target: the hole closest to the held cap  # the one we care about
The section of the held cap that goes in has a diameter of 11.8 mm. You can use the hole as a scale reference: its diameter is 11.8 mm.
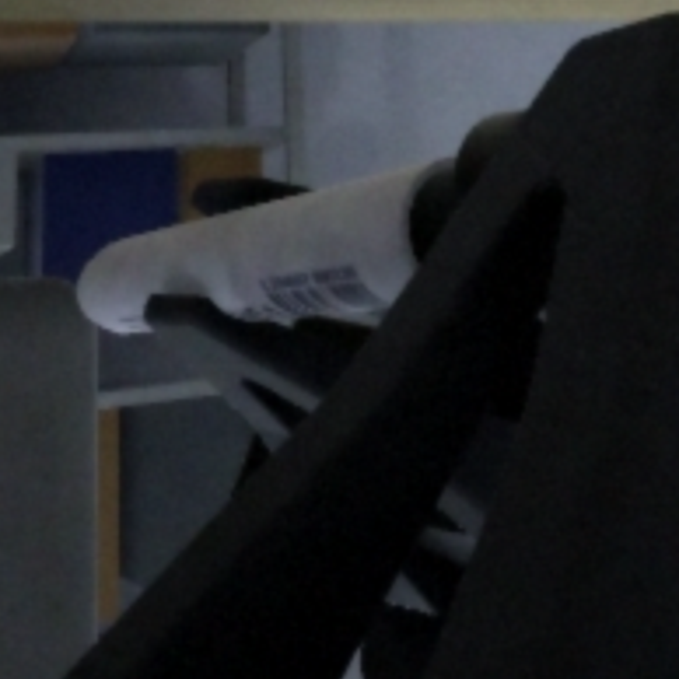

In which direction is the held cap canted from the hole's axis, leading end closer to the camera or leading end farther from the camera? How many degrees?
farther, 3°
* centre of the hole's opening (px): (462, 227)
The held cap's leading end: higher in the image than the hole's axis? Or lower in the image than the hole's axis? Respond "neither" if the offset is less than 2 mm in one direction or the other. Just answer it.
higher
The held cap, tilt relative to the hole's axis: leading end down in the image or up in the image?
up
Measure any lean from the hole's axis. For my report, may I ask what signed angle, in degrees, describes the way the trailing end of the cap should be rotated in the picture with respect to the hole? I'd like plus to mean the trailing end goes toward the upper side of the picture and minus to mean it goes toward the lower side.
+6°
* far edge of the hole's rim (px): (512, 216)
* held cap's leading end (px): (505, 174)
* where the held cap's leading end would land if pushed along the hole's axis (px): (458, 184)
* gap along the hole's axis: 8.7 mm
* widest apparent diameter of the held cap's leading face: 126 px
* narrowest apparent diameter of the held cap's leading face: 105 px
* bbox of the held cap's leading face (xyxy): [451, 112, 556, 237]
